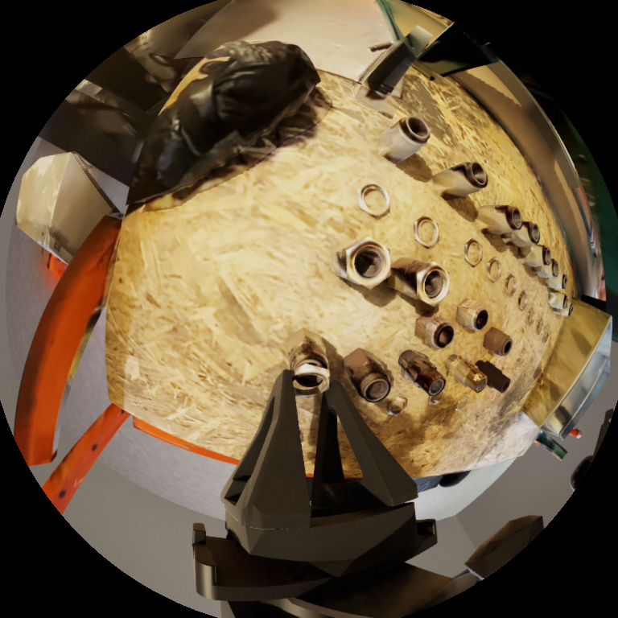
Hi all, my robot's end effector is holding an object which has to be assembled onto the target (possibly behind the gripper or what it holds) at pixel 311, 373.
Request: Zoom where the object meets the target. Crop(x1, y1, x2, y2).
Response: crop(260, 340, 360, 440)
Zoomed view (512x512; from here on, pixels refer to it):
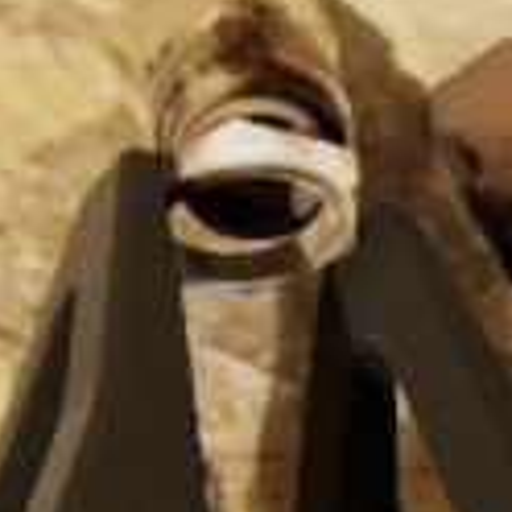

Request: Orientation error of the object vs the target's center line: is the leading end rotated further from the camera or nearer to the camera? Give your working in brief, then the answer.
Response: If it were straight, the object would be seen about 33° from end-on
It's seen about 52° from end-on
Its back end leans 52 - 33 = 19° further from the camera, so its leading end points nearer to the camera
=> Nearer
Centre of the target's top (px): (262, 168)
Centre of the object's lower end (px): (241, 203)
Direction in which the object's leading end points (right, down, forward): [-0.12, -0.55, 0.83]
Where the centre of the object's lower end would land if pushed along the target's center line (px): (234, 170)
